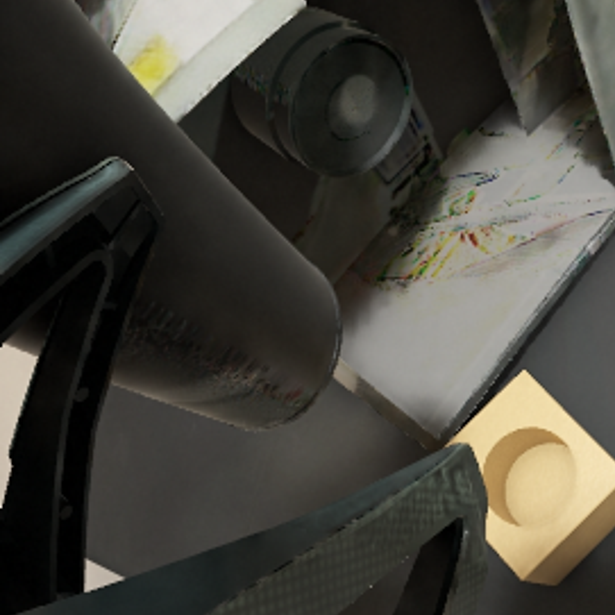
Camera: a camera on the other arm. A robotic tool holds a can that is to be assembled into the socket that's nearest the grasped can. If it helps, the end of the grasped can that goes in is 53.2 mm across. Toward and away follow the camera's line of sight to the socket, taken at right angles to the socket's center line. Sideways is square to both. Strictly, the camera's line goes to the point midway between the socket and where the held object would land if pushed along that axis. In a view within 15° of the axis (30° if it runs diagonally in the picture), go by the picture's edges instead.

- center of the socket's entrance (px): (527,476)
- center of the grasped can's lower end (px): (263,340)
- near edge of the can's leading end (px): (330,387)
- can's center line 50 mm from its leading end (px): (170,285)
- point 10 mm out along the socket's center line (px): (521,472)
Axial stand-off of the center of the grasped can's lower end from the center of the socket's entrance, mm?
Unclear from this far: roughly 168 to 204 mm. A closer look would settle it.
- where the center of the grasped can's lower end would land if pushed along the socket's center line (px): (499,483)
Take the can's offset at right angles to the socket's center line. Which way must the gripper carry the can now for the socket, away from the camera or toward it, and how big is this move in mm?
Toward the camera, 12.4 mm.
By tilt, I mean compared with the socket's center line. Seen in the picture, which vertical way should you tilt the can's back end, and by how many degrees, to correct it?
Up, 2.4°
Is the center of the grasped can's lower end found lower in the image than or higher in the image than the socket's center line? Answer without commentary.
lower
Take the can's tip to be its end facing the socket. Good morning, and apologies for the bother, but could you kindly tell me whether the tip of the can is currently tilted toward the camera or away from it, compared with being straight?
Away
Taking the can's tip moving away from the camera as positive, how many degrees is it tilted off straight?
16.9°
